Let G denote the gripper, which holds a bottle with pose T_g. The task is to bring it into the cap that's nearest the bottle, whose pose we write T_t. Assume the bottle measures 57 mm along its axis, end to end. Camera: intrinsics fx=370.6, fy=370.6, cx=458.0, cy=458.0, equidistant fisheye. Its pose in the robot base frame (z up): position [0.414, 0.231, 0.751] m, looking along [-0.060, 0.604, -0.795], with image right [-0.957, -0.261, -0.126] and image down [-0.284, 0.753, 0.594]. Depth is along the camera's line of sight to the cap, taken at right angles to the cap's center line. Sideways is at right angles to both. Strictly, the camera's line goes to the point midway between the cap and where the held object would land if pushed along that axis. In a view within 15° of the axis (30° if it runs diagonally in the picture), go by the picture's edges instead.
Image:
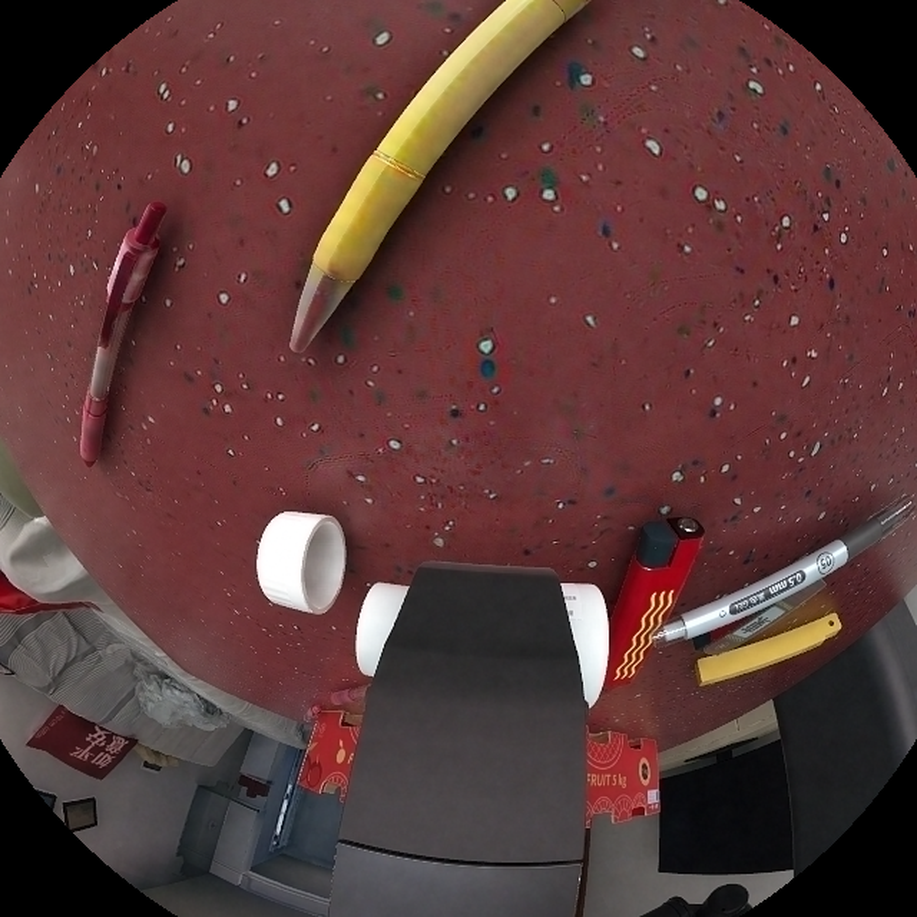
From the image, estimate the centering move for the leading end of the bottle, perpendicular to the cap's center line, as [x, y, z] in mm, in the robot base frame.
[1.3, -4.2, -15.7]
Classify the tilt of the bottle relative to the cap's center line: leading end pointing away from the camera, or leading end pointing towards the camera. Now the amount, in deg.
Away, 1°
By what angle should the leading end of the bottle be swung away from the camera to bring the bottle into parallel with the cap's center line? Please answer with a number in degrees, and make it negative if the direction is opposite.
-1
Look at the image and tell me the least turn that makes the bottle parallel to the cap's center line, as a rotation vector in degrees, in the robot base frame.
[0, -1, -1]
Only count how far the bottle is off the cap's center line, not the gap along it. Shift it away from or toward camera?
Away
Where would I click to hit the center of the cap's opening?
(325, 565)
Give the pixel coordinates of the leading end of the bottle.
(374, 629)
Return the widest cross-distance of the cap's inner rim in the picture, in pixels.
87 px
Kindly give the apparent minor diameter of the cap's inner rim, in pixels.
38 px
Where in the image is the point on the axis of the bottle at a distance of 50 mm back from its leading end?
(564, 646)
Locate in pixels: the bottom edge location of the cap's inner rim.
(319, 608)
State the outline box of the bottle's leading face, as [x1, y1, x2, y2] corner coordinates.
[356, 582, 389, 674]
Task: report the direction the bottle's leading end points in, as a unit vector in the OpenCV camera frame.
[-0.99, -0.05, 0.14]
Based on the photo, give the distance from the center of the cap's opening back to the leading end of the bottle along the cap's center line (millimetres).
19.1 mm
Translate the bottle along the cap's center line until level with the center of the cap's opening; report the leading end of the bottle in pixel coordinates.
(312, 616)
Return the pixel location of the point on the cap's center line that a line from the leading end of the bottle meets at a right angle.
(385, 574)
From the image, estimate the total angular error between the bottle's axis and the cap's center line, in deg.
1°
